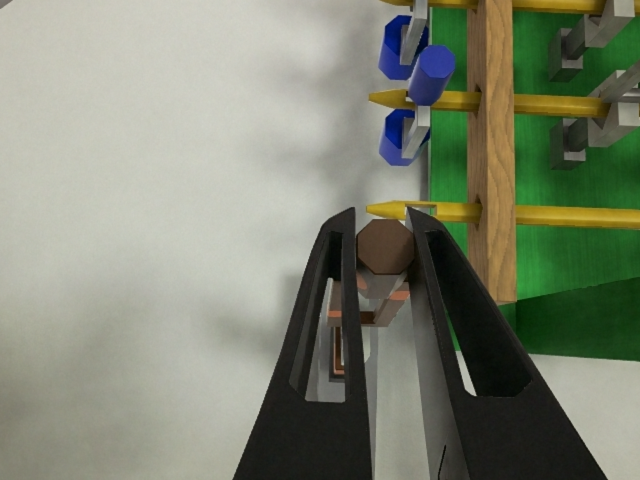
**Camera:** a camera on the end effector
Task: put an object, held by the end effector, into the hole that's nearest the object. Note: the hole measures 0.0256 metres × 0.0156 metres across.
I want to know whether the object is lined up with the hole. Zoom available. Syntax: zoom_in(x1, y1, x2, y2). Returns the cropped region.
zoom_in(270, 270, 400, 400)
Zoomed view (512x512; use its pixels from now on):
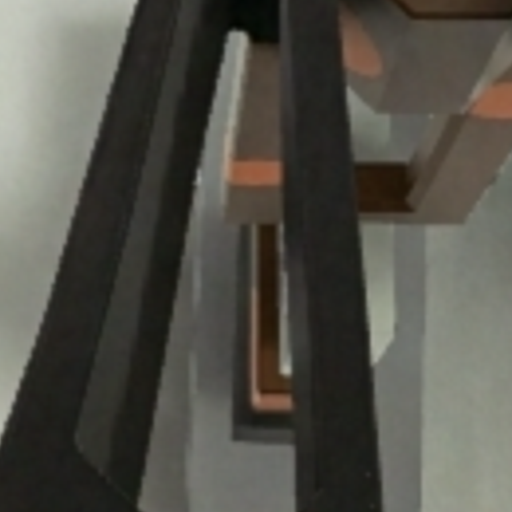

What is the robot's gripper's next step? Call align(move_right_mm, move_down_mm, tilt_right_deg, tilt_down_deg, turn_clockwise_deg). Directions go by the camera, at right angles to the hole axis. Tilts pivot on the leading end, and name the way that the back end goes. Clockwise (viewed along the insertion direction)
align(1.5, 1.6, -1, 10, 2)
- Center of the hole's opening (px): [304, 327]
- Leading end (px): [297, 315]
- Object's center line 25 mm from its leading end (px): [314, 274]
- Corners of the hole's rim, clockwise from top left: [239, 208], [378, 214], [371, 448], [230, 442]
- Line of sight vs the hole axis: 3.6°
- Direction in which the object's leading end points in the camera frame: [-0.02, 0.34, 0.94]

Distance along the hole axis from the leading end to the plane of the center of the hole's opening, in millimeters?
Unclear from nearly end-on: probably 0 to 27 mm. A look from the side would help.
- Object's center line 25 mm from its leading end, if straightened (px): [312, 320]
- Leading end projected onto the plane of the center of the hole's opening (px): [291, 313]
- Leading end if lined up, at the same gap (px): [312, 330]
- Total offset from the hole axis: 2 mm
